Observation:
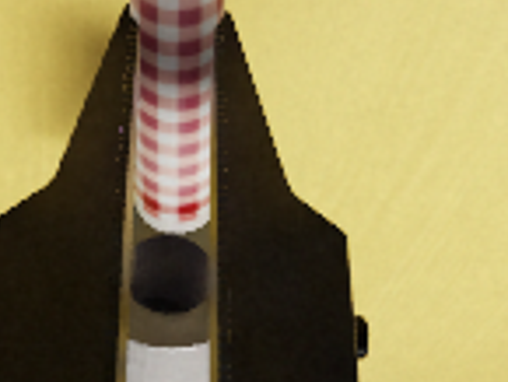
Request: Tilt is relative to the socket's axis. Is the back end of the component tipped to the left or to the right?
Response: left

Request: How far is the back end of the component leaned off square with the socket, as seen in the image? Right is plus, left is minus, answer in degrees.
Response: -4°

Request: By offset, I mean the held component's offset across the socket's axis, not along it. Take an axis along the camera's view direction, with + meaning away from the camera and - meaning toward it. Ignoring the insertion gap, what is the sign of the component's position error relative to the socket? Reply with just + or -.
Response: +

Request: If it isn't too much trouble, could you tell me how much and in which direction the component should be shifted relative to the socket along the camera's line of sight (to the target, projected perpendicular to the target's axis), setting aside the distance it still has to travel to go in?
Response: 2.9 mm toward the camera
